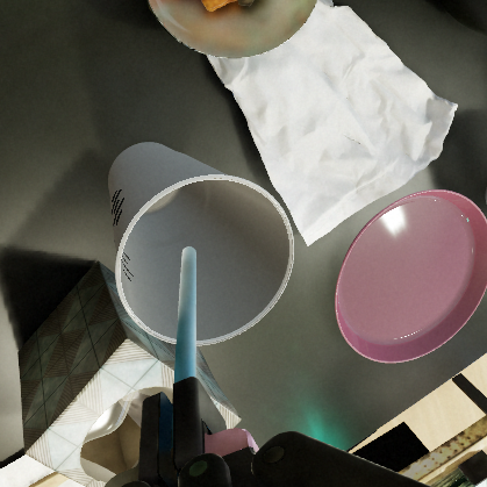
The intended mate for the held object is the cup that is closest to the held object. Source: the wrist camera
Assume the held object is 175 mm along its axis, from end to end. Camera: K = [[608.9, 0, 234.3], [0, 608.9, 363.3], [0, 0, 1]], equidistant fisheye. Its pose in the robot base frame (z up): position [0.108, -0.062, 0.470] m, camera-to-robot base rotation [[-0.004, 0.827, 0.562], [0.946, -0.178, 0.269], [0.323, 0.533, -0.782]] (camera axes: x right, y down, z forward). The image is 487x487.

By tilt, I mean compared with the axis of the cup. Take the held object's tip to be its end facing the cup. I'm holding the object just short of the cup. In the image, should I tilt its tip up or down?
Up

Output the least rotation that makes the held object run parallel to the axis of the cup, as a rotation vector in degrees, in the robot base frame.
[-16, 4, 0]

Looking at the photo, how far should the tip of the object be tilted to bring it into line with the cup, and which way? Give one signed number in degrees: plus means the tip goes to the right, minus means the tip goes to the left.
-16°

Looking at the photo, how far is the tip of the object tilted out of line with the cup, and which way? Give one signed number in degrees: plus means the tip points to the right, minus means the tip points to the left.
16°

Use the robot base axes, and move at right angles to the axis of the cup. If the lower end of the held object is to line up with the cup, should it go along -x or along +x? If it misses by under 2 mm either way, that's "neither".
+x

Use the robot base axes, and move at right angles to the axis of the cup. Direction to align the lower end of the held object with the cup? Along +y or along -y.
+y

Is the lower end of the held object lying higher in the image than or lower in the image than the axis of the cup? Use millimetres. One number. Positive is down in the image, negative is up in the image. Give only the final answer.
-10.8

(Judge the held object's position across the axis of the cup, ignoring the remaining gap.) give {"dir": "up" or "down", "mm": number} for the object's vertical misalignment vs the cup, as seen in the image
{"dir": "up", "mm": 10.8}

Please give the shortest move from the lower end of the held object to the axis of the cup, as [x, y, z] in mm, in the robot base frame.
[10.7, 11.1, 0.0]

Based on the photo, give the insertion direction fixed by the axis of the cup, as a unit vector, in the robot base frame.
[0.00, 0.00, -1.00]
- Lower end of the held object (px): (189, 252)
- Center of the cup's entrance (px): (208, 265)
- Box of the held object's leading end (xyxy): [182, 245, 196, 259]
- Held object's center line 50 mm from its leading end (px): (187, 291)
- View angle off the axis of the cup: 29°
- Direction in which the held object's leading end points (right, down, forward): [-0.06, -0.50, 0.87]
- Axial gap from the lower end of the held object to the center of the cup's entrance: 3.4 mm
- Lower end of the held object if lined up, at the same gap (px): (210, 268)
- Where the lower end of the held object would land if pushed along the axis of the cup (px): (187, 249)
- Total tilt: 16°
